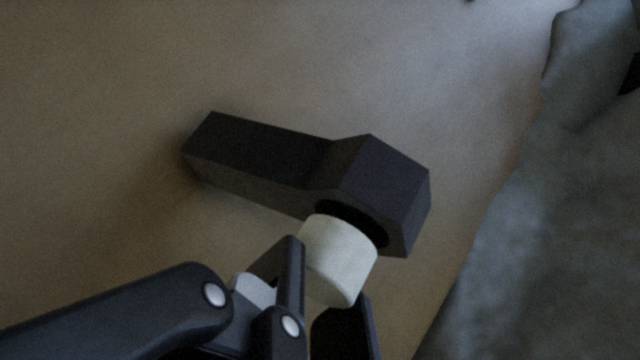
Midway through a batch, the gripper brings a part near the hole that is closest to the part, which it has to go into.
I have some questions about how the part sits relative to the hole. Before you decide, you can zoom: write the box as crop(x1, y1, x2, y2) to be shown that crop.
crop(260, 110, 440, 290)
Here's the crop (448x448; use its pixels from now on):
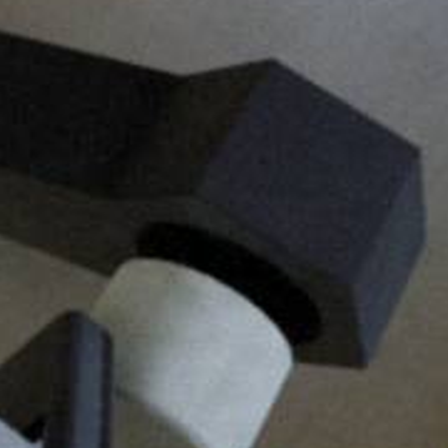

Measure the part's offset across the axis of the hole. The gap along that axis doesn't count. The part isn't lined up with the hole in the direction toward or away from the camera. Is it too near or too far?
Too near

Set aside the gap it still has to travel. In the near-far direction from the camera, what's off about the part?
It's too near the camera.

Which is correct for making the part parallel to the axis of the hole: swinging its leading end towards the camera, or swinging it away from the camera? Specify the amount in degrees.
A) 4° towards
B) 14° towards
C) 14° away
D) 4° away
A

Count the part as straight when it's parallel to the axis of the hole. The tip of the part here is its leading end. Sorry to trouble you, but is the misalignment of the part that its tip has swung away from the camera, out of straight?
Yes
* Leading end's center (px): (201, 321)
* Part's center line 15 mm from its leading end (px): (147, 417)
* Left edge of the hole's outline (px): (135, 235)
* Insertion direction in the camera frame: [0.48, -0.77, 0.42]
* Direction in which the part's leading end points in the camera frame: [0.47, -0.73, 0.49]
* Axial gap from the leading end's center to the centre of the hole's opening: 9.7 mm
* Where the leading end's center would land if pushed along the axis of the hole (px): (233, 262)
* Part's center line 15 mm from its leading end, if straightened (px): (147, 420)
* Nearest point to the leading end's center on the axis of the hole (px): (195, 342)
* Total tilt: 4°
